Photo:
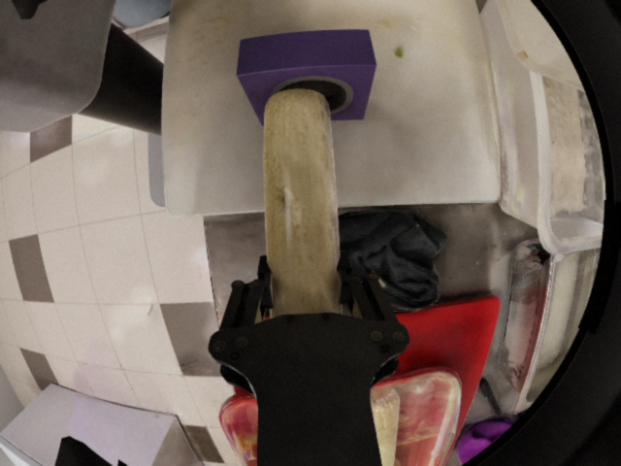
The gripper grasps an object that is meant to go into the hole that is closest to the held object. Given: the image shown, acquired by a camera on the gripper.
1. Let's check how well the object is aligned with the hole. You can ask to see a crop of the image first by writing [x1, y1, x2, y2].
[150, 0, 440, 290]
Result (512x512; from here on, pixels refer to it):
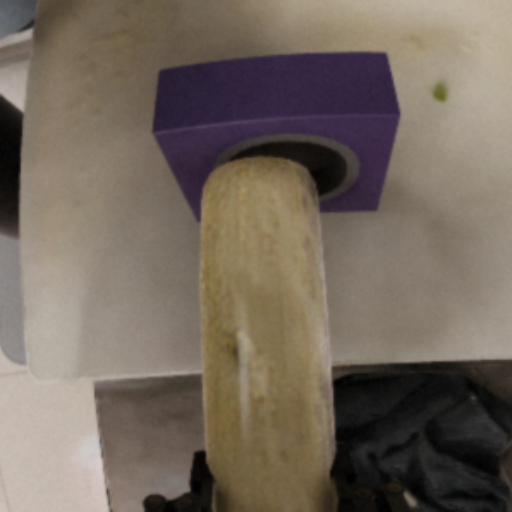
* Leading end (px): (259, 176)
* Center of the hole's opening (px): (286, 173)
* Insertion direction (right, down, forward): [-0.04, -0.99, 0.09]
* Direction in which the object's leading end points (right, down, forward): [-0.05, -0.99, 0.09]
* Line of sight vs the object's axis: 57 degrees
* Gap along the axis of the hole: 1 mm
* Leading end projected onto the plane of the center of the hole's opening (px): (259, 173)
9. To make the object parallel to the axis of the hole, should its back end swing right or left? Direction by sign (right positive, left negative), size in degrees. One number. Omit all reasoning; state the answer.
0
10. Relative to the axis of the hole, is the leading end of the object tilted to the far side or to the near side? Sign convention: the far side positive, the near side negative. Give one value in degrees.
0
